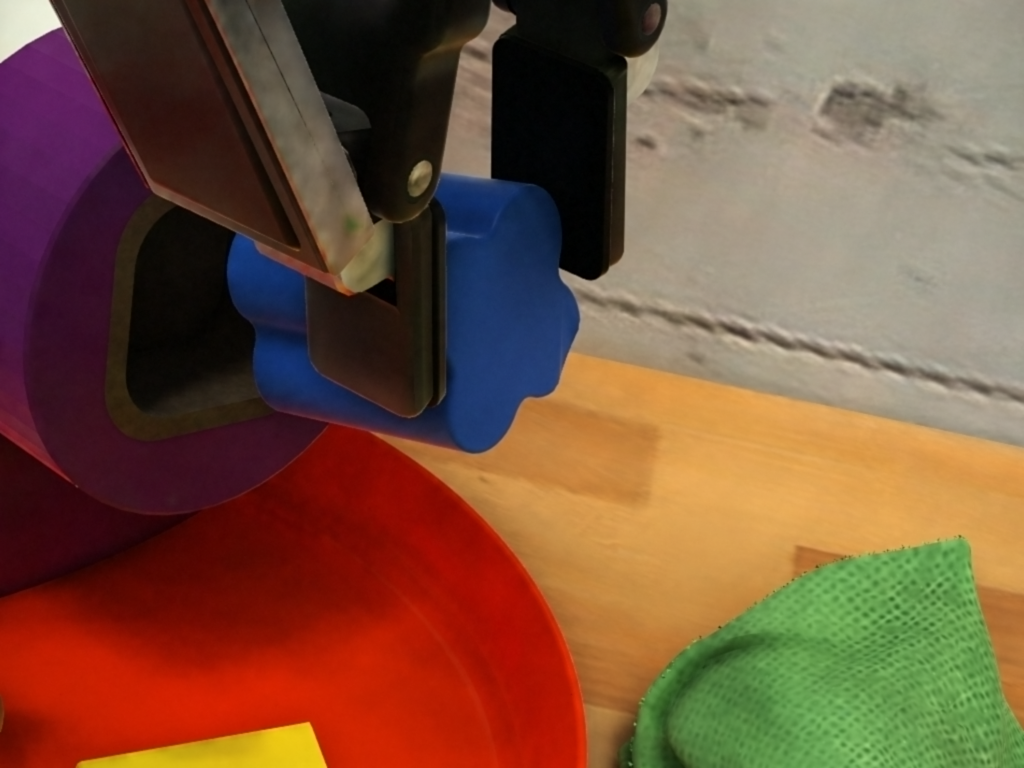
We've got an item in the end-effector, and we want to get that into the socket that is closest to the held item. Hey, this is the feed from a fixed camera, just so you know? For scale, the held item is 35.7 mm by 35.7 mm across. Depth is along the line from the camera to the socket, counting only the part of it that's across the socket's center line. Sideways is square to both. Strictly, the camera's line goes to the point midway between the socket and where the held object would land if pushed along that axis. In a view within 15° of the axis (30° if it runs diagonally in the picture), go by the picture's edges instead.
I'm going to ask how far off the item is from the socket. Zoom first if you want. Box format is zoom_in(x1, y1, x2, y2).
zoom_in(50, 40, 680, 670)
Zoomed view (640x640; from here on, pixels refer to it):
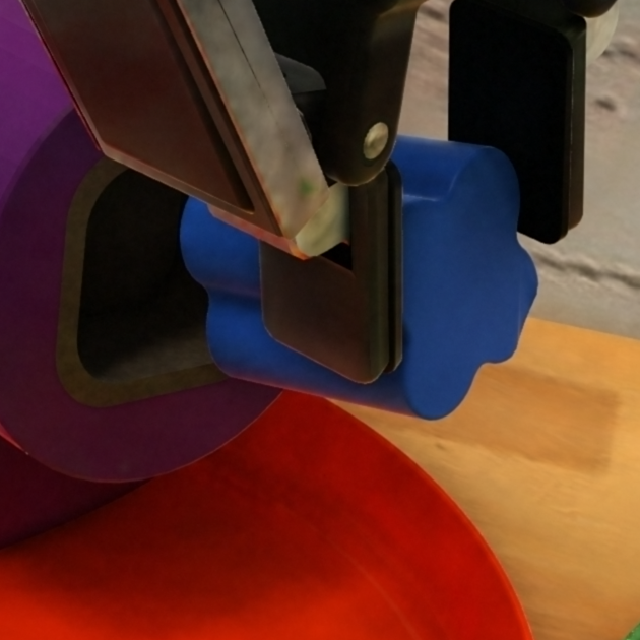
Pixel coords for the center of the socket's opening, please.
x=178, y=266
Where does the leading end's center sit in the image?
x=265, y=248
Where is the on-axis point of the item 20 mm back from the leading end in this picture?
x=362, y=265
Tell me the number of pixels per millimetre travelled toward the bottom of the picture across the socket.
6.3
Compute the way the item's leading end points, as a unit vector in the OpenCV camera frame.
[-0.80, -0.16, 0.58]
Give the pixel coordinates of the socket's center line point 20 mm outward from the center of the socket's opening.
x=256, y=312
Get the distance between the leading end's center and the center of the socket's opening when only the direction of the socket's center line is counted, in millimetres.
6 mm
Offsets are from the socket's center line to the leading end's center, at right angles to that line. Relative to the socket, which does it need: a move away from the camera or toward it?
toward
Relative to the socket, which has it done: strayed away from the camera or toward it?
away
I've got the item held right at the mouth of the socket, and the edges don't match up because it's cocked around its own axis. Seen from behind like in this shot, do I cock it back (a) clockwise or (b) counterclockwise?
a
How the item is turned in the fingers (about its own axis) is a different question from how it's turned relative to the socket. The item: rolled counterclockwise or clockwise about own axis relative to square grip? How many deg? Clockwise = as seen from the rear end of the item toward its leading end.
counterclockwise, 1°
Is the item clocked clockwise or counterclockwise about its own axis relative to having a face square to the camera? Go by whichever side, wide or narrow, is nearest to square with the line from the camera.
counterclockwise
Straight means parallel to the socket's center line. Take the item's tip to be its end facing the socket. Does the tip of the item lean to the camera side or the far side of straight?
It leans to the camera side, by 3°.
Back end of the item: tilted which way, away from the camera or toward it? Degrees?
Away from the camera, 3°
